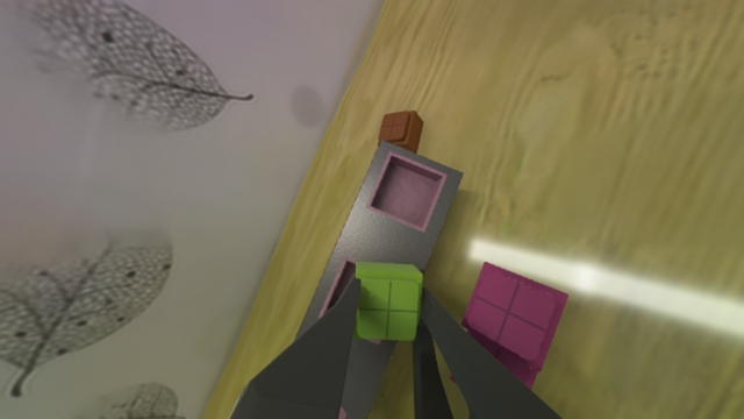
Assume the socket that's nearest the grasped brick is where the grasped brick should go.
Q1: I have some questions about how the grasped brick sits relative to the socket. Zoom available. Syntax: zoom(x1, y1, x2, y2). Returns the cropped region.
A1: zoom(260, 150, 490, 380)
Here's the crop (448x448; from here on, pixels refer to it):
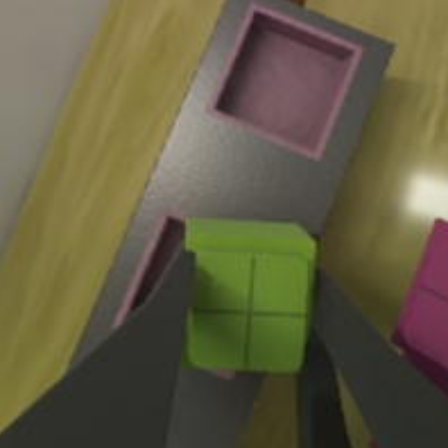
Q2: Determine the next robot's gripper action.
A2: Tilt the grasped brick's back end 3° left and 6° up in the image, pivoting on its leading end. Twist it 19° clockwise, as seen from its back end. Move the grasped brick 12 mm left and 7 mm down in the image. Then guide it straight in.
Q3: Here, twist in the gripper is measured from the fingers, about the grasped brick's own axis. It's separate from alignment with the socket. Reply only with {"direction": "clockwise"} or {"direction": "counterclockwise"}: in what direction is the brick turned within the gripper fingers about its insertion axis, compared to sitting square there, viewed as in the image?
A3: {"direction": "counterclockwise"}
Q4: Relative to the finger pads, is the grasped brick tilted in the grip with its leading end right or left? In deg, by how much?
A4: 0°
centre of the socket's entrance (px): [197, 291]
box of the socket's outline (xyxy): [121, 215, 271, 371]
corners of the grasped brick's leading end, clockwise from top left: [186, 217], [298, 224], [290, 336], [178, 331]
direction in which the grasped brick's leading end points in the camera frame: [-0.05, 0.01, 1.00]
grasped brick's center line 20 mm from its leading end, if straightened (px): [242, 297]
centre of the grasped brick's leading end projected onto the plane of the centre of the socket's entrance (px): [237, 268]
